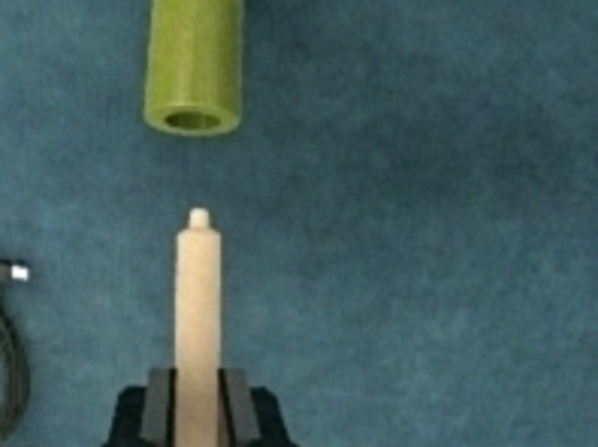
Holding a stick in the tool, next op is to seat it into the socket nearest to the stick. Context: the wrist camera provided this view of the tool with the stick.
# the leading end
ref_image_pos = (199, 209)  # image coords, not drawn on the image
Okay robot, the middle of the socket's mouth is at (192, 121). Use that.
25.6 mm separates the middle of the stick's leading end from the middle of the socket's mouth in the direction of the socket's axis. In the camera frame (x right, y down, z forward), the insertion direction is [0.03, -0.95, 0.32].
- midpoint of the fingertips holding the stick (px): (196, 414)
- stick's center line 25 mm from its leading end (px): (197, 306)
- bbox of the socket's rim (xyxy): [164, 112, 220, 129]
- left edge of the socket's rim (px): (164, 120)
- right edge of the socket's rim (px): (220, 122)
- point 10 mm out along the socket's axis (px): (190, 156)
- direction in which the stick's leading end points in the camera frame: [0.01, -0.95, 0.32]
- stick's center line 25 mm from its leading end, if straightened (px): (196, 306)
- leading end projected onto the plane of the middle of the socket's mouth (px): (203, 115)
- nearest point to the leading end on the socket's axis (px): (188, 212)
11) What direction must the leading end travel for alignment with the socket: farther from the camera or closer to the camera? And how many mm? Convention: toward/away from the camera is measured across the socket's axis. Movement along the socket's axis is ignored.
Hard to tell from this view: probably between 4 mm closer and 7 mm farther. A closer look or another angle would help.
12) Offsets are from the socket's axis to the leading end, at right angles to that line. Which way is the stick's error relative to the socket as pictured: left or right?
Right
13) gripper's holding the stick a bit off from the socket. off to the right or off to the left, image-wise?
to the right
